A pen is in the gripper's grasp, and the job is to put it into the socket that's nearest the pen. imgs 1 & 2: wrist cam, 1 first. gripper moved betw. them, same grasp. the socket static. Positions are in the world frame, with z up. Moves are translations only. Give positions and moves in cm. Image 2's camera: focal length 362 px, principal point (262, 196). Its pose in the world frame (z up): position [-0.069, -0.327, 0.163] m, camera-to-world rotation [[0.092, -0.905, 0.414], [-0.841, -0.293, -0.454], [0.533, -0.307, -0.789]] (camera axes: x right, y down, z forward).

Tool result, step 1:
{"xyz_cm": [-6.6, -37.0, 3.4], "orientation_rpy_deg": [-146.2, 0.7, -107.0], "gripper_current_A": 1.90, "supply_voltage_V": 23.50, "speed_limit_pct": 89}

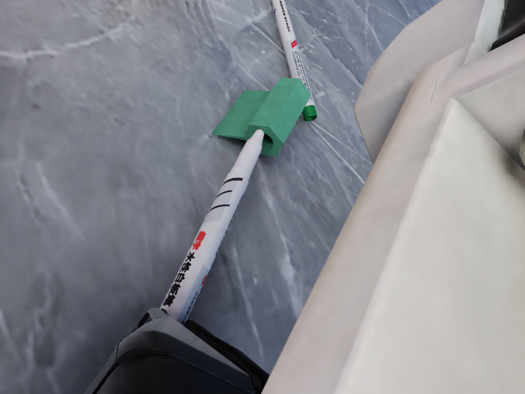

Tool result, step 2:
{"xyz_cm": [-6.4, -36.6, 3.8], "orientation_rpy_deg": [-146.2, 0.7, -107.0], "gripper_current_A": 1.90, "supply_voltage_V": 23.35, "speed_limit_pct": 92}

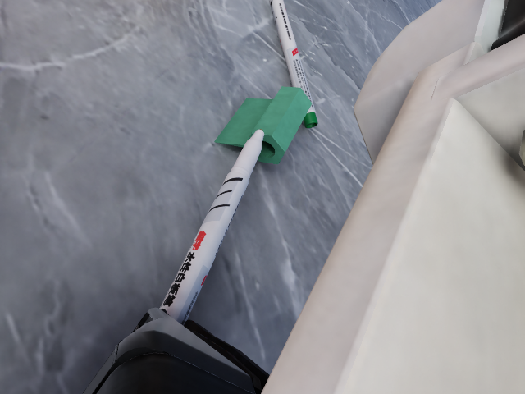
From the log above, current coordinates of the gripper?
[-6.4, -36.6, 3.8]
